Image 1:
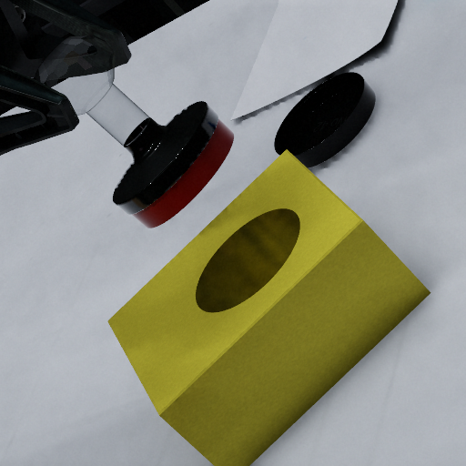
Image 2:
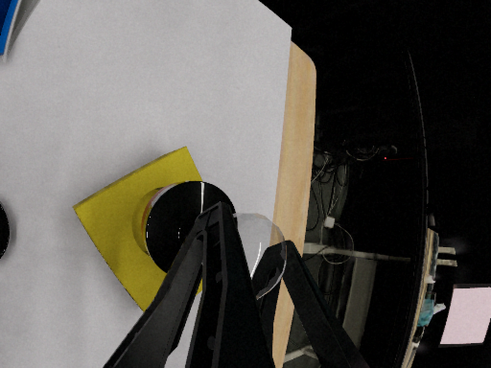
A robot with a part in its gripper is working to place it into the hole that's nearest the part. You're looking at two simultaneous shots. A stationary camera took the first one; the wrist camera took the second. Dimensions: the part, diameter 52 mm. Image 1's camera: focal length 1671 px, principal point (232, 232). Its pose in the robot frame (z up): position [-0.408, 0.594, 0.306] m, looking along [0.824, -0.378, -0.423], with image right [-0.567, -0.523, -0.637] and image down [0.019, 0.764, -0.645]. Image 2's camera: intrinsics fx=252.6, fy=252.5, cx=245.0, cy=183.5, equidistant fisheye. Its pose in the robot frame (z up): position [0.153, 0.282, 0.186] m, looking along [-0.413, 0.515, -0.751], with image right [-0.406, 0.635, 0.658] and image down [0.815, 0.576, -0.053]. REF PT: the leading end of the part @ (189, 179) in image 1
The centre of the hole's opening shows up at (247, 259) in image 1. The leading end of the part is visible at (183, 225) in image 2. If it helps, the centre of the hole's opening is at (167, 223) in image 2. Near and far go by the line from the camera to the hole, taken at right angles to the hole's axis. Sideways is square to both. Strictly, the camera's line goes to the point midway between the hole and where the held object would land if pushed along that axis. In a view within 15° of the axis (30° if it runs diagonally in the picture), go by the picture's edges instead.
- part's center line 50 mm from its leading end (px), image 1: (93, 92)
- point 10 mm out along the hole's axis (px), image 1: (230, 243)
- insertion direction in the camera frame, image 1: [0.64, 0.65, 0.42]
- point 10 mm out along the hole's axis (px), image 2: (173, 225)
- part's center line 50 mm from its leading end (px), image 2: (231, 251)
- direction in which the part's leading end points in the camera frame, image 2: [-0.58, -0.07, 0.81]
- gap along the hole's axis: 39.7 mm
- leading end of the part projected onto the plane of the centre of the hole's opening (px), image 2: (158, 220)
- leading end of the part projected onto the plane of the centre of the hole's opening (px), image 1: (254, 245)

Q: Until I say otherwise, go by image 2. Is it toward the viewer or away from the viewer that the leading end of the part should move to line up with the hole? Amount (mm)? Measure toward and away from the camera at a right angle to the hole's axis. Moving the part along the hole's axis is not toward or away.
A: away, 7.4 mm

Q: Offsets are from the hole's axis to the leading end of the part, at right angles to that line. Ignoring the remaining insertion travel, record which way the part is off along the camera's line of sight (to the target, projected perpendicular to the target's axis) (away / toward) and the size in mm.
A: Toward, 7.4 mm

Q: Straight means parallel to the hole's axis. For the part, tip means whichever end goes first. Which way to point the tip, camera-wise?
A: Toward the camera.

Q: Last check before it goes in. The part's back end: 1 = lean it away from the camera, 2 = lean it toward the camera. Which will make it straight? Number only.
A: 1

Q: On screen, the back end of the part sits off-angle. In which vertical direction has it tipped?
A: Down

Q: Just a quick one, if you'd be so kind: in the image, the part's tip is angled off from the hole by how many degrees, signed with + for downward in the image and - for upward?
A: -8°

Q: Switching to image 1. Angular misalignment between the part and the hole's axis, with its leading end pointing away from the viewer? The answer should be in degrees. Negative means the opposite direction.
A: -8

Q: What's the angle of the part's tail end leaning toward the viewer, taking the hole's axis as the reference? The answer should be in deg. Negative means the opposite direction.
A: -8
